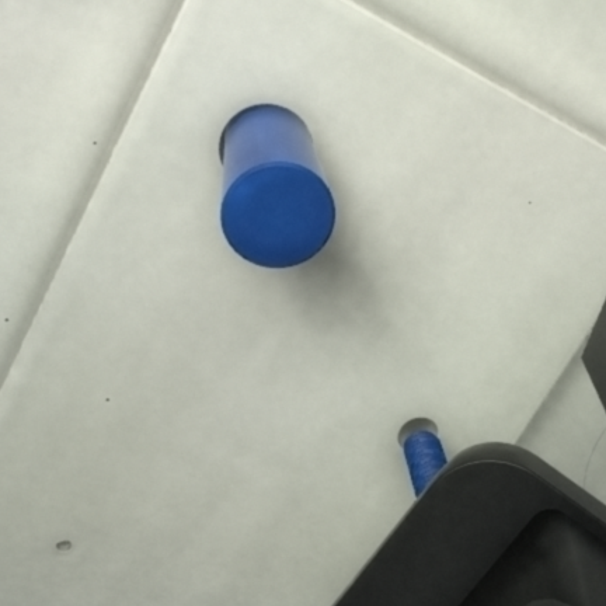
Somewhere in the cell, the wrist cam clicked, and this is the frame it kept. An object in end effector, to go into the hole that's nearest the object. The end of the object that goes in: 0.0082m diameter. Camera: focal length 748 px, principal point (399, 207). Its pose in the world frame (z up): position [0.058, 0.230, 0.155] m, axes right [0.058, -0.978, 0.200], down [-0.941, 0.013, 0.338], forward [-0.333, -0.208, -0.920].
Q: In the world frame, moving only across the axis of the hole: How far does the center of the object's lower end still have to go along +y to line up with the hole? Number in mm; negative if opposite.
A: 0
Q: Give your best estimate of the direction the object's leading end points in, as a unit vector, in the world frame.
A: [-0.02, -0.03, -1.00]
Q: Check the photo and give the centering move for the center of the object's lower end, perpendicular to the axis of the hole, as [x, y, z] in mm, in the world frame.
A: [0.5, 0.1, 0.0]
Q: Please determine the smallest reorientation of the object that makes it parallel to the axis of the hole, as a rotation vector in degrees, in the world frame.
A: [1, -1, 0]
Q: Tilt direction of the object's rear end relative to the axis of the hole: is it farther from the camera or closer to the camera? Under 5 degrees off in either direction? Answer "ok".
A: ok
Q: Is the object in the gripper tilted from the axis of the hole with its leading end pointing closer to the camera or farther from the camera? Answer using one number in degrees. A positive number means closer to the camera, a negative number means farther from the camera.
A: -1.5
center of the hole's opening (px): (418, 435)
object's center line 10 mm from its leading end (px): (431, 476)
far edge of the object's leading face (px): (426, 460)
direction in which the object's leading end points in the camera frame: [-0.18, -0.32, 0.93]
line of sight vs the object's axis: 38.4 degrees
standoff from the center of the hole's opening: 3 mm
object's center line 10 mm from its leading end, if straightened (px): (432, 476)
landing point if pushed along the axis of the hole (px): (418, 437)
